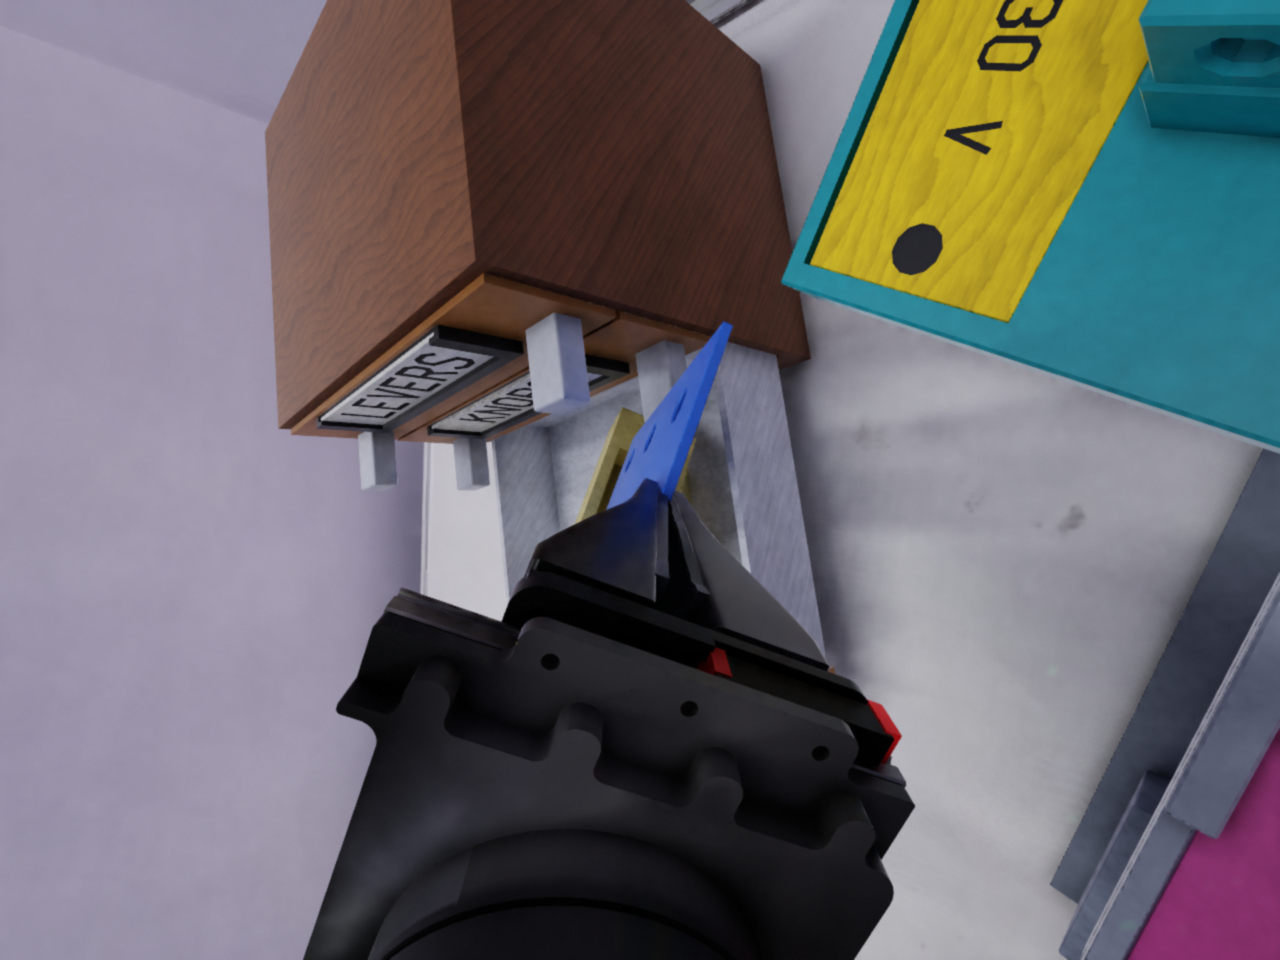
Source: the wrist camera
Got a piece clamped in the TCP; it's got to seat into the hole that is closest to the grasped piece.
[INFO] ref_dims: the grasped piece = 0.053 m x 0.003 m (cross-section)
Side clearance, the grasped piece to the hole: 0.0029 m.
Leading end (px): (617,487)
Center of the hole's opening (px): (610,500)
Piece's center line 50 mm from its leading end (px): (636,469)
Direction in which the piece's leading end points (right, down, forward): [-0.19, 0.16, 0.97]
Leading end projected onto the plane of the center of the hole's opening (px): (613,493)
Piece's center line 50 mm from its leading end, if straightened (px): (648,446)

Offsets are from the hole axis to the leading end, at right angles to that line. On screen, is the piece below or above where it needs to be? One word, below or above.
above

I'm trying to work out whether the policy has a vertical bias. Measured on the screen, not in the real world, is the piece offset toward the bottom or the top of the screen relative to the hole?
Top

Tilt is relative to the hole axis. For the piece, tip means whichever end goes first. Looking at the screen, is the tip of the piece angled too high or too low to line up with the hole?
Too high

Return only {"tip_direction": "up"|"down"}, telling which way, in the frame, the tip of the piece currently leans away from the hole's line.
{"tip_direction": "up"}

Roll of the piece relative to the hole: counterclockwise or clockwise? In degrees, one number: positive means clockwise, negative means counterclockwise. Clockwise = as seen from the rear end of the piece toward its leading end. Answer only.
0

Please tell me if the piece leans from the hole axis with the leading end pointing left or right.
Right

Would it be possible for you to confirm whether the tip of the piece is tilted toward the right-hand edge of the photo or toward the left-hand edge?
It is tilted toward the right-hand edge.
